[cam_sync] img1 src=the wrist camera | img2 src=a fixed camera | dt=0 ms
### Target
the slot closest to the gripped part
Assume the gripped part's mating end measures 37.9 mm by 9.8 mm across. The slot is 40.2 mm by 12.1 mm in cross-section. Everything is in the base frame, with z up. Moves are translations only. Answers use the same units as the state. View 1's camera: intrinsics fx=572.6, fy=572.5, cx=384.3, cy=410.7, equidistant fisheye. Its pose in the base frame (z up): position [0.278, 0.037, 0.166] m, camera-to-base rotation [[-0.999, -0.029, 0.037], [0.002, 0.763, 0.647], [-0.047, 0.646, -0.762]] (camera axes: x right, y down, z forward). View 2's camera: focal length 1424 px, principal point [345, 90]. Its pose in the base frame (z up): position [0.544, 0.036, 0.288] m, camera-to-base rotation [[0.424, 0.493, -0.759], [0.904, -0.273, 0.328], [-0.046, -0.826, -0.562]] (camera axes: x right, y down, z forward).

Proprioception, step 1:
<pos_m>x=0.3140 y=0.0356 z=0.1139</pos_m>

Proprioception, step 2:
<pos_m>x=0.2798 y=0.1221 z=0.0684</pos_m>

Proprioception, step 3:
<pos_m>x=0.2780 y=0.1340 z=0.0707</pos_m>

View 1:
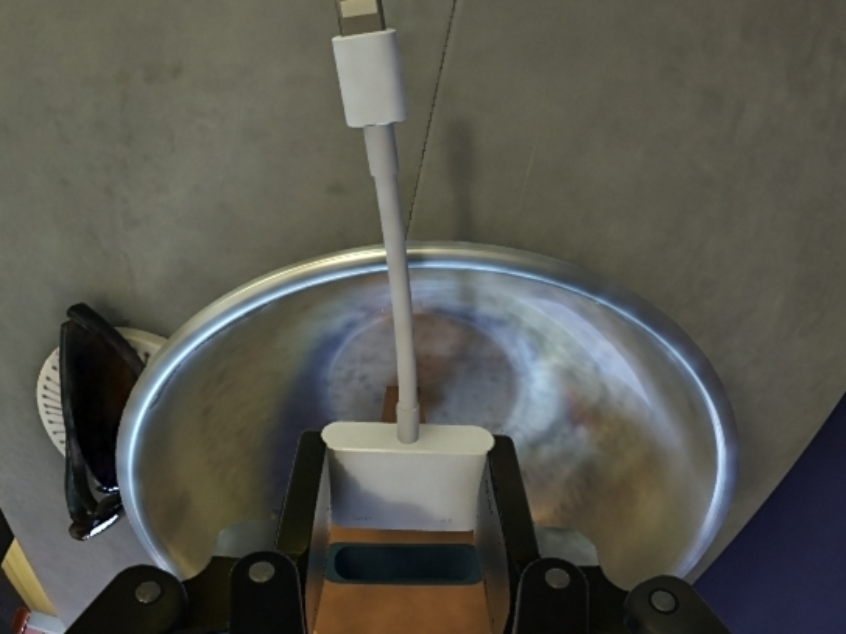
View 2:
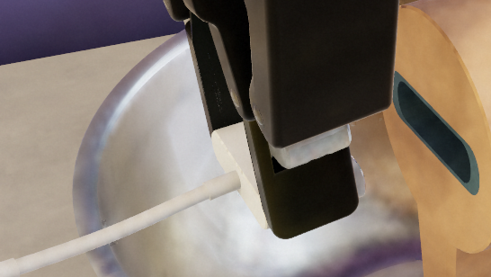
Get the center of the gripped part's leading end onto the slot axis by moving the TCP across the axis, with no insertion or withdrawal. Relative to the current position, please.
x=-0.0004 y=0.0000 z=-0.0049
